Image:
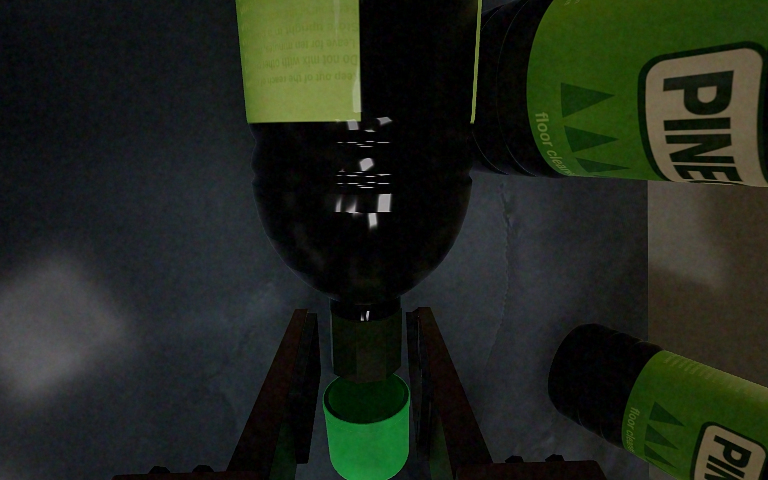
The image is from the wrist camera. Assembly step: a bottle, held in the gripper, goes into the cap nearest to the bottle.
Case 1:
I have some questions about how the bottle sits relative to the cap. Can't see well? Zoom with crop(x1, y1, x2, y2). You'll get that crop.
crop(160, 80, 560, 480)
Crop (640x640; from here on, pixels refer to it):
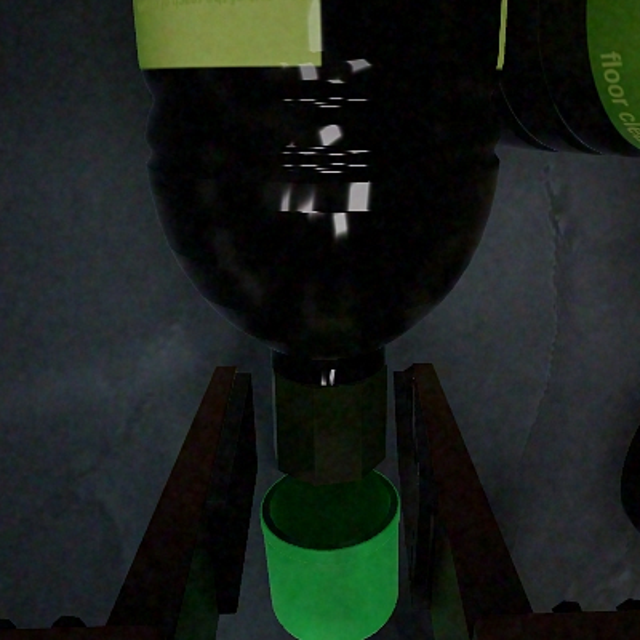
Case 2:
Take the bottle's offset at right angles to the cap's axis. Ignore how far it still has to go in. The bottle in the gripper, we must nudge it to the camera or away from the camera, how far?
To the camera, 3 mm.
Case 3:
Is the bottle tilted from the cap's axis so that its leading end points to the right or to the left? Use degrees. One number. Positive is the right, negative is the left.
-2
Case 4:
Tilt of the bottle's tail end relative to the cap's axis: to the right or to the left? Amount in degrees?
2 deg right
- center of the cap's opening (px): (330, 501)
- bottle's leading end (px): (329, 451)
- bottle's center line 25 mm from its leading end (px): (327, 345)
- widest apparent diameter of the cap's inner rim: 122 px
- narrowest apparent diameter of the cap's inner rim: 77 px
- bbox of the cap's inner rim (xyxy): [269, 466, 390, 544]
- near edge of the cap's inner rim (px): (332, 544)
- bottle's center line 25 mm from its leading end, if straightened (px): (323, 345)
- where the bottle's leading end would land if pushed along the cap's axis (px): (331, 492)
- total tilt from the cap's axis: 2 deg
